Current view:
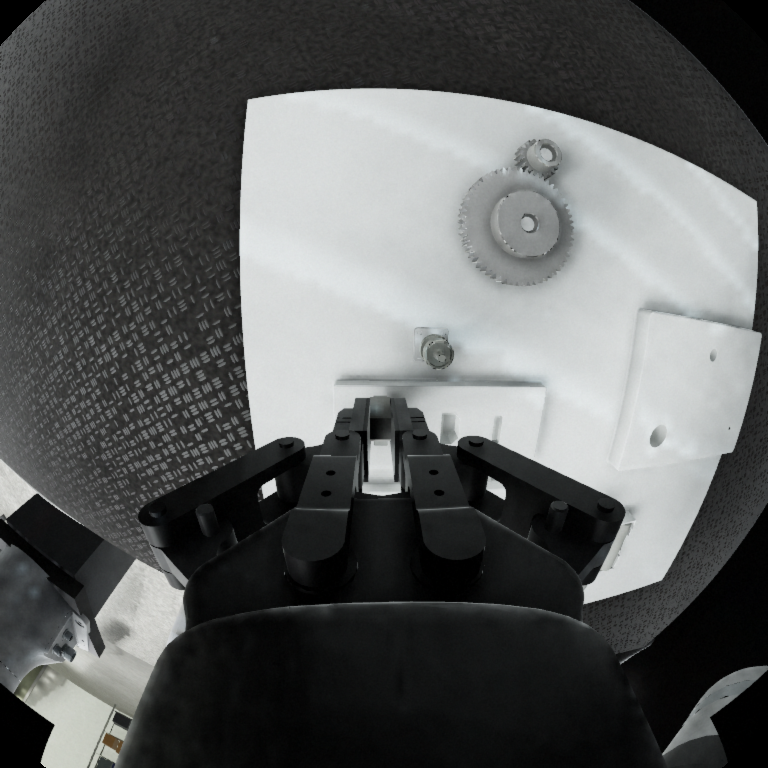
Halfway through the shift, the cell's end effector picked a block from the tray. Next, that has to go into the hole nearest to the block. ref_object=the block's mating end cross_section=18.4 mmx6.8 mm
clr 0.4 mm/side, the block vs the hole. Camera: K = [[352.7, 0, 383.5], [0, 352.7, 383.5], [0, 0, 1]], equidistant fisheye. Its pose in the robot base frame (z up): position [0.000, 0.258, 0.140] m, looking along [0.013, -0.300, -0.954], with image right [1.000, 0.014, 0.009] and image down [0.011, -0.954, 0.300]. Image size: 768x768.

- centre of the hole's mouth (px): (381, 429)
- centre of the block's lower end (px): (380, 413)
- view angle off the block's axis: 15.1 deg
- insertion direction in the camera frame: [-0.01, -0.30, 0.95]
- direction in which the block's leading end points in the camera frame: [-0.01, -0.18, 0.98]
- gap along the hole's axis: 7.6 mm
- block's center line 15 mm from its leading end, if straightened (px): (380, 425)
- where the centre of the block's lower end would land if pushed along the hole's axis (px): (380, 407)
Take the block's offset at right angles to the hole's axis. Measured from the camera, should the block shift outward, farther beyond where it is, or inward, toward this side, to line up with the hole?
Outward
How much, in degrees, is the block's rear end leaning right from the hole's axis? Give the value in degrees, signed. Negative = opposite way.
+0.2
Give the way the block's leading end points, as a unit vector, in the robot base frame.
[0.00, -0.12, -0.99]
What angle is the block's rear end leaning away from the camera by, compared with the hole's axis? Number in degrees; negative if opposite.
-7.2
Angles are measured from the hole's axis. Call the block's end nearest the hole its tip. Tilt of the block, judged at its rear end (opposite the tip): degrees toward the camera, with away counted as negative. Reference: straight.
7.2°
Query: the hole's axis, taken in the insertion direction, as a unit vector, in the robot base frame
[0.00, 0.00, -1.00]
